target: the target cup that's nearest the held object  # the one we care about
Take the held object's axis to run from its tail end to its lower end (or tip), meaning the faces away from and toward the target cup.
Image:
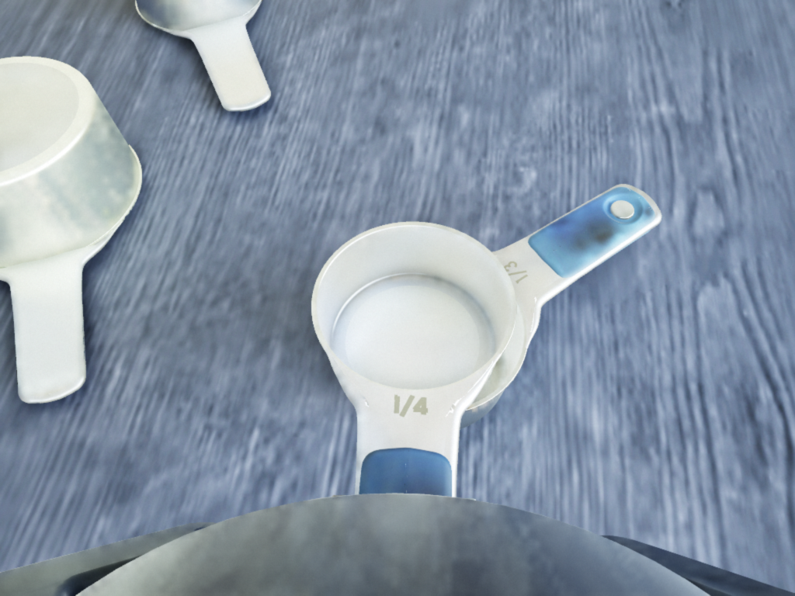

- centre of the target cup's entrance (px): [433, 326]
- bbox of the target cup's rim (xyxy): [344, 253, 524, 409]
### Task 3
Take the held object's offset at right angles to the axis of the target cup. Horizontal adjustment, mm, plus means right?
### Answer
7.1 mm
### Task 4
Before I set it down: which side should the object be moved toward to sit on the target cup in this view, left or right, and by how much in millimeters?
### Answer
Right, 7.1 millimeters
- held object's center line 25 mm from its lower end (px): [414, 300]
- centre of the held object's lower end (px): [412, 342]
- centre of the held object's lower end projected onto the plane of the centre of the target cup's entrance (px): [412, 358]
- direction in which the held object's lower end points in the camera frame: [0.00, 0.55, 0.84]
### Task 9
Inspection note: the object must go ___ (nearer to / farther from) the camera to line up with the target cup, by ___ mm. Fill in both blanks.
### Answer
Farther from, 12.7 mm
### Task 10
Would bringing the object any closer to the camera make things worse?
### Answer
Yes
